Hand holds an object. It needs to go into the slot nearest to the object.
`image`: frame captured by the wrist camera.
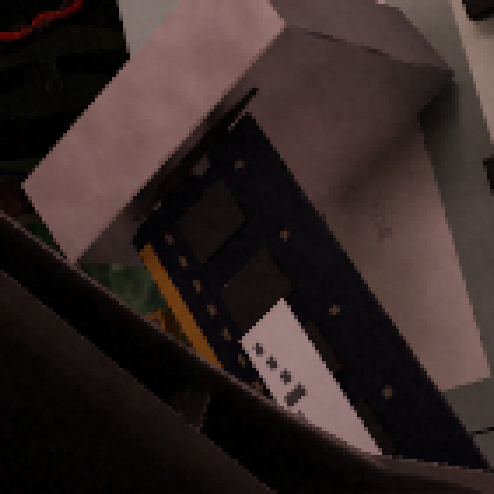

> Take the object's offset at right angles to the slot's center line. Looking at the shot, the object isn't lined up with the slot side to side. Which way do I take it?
Right
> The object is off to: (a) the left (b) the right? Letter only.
a
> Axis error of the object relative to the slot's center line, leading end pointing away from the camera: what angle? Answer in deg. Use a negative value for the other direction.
3
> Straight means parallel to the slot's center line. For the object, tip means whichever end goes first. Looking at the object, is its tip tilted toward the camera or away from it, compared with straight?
away
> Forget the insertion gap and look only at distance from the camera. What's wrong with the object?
Too far from the camera.
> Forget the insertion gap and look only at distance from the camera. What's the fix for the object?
Move it toward the camera.
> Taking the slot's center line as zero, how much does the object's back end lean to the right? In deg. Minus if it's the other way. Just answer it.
-3
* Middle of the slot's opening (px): (195, 155)
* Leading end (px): (189, 176)
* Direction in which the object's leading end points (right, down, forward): [-0.50, -0.68, 0.53]
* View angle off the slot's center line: 63°
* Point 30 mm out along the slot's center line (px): (298, 299)
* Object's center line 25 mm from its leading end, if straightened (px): (273, 296)
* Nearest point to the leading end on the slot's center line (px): (199, 161)
